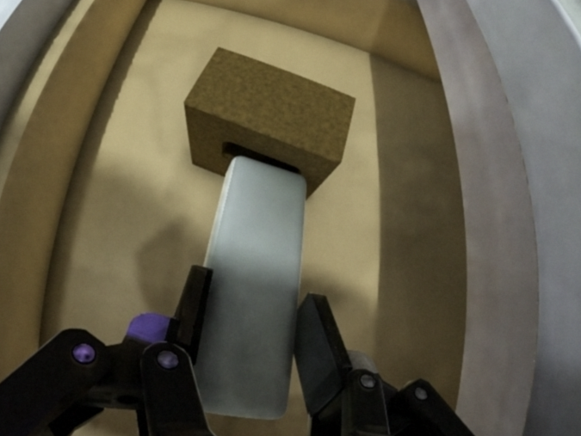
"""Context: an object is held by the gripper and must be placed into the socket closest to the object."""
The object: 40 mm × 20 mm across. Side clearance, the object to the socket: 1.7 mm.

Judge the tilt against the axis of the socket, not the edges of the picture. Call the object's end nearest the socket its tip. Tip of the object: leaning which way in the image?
Left
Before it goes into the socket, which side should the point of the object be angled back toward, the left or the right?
It should be angled back toward the right.
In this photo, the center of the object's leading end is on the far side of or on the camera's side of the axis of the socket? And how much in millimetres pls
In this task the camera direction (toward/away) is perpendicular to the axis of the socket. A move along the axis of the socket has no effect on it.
0.9 mm to the camera's side
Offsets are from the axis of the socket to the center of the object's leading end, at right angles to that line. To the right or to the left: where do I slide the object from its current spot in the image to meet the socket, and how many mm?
To the left, 5.1 mm
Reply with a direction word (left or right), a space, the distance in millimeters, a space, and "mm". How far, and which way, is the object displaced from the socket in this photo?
right 5.1 mm
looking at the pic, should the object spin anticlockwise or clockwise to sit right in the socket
anticlockwise
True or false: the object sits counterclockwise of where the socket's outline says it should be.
False.
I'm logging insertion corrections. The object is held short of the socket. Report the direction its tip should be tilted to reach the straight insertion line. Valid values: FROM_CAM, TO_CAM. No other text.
TO_CAM
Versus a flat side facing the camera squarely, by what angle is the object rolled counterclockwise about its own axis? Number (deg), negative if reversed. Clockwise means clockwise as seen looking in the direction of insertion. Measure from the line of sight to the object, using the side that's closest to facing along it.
-15
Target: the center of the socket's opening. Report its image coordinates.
[260, 163]
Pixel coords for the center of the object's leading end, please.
[266, 173]
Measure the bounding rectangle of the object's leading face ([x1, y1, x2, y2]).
[230, 154, 303, 189]
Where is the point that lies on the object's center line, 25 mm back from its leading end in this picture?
[260, 214]
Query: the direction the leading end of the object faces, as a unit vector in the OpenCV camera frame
[0.12, -0.73, 0.67]
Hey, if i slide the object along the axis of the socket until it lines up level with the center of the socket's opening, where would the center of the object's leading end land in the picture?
[269, 166]
